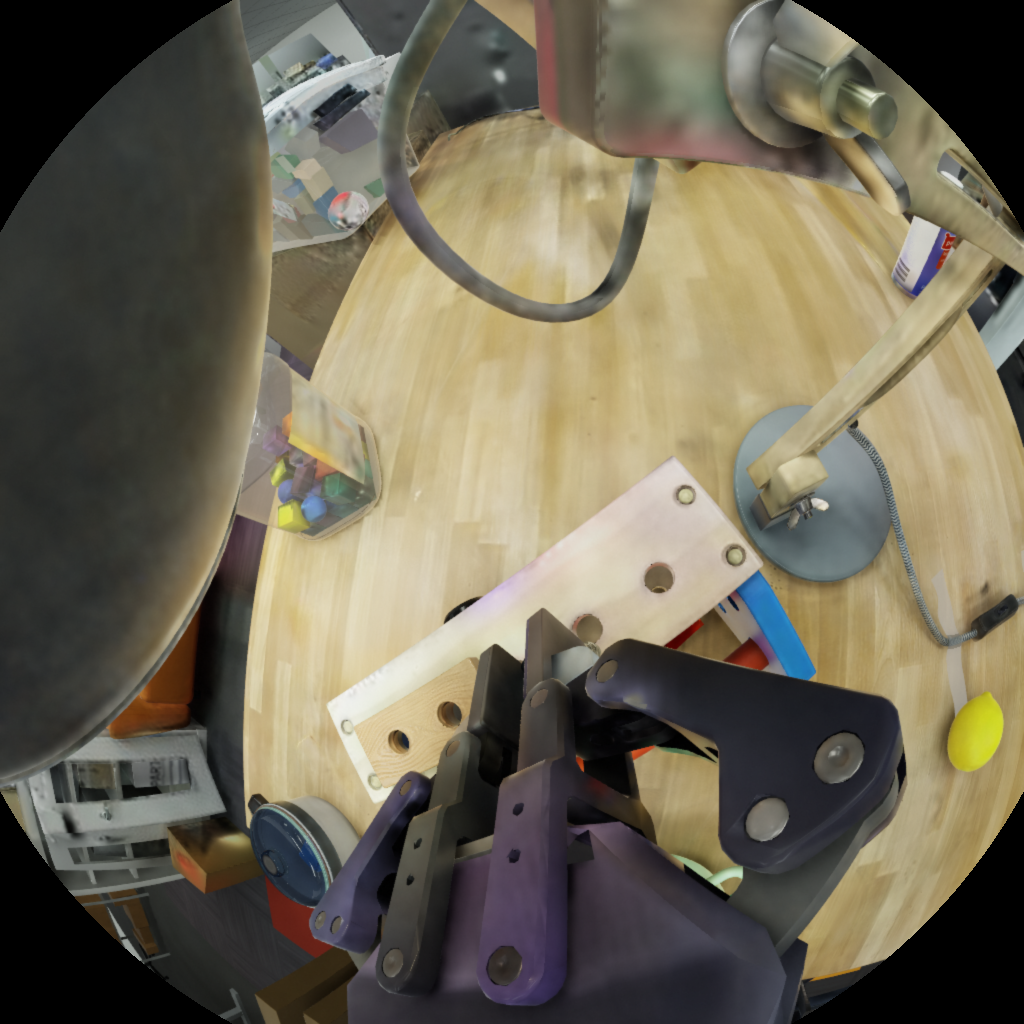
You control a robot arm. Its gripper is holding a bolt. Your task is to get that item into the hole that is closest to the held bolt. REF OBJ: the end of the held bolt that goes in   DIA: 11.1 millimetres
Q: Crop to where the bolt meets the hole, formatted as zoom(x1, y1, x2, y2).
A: zoom(510, 580, 640, 710)
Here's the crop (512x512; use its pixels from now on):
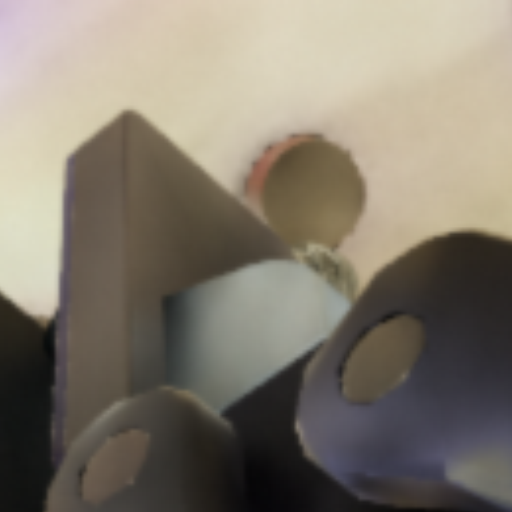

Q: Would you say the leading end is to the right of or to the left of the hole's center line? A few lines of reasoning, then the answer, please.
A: Leading end at (324, 283), hole at (304, 195)
Gap along the axis ≈ 6.7 mm
Pushed straight in, it lands at (333, 281)
Its miss has a component of 27.2 px right
Scale that way ≈ 8.44 px/mm
Offset = 27.2 / 8.44 = 3.2 mm
Answer: right

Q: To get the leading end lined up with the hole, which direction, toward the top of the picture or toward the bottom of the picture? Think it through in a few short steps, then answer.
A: Leading end at (324, 283), hole at (304, 195)
Gap along the axis ≈ 6.7 mm
Pushed straight in, it lands at (333, 281)
Its miss has a component of 86.5 px toward the bottom of the picture
Scale that way ≈ 8.43 px/mm
Offset = 86.5 / 8.43 = 10.3 mm
Answer: up
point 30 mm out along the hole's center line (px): (256, 194)
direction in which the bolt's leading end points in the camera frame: [0.48, 0.19, 0.86]
